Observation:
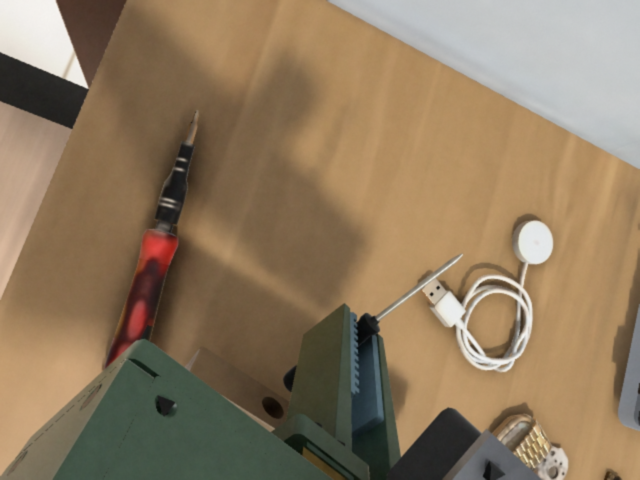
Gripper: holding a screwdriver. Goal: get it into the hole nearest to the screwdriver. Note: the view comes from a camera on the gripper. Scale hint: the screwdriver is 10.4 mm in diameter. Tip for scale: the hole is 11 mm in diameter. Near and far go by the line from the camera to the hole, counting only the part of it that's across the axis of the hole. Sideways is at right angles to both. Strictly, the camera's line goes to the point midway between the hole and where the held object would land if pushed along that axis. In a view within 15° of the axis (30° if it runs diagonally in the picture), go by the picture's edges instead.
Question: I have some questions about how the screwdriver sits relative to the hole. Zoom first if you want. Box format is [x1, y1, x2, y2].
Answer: [240, 350, 340, 450]
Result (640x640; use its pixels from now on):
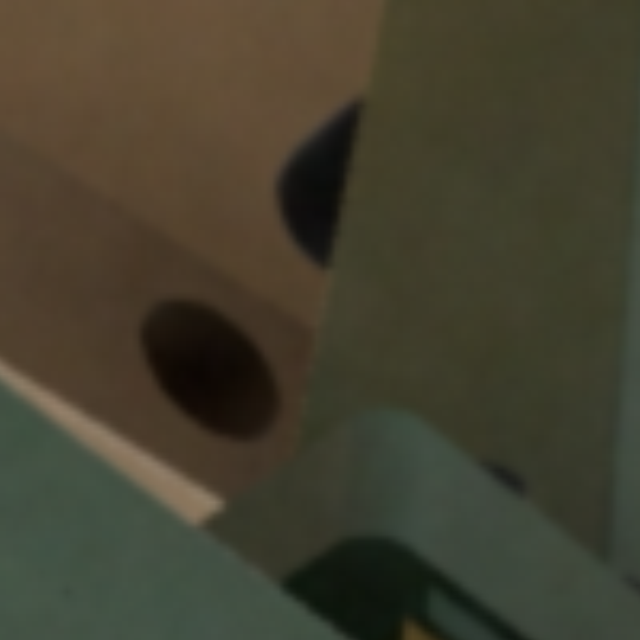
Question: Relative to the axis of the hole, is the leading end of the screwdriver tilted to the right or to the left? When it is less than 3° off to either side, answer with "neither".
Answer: left
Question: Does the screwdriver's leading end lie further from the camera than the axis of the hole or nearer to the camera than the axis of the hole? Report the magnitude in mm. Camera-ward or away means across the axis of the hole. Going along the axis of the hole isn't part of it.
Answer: 9 mm further
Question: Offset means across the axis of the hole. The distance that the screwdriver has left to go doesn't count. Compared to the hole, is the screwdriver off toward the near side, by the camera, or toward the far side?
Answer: Toward the far side, 9 mm.
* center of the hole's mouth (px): [211, 368]
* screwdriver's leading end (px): [314, 225]
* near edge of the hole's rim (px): [177, 406]
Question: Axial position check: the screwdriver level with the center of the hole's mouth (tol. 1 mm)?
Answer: no
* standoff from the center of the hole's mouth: 7 mm
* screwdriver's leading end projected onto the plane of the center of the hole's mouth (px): [252, 294]
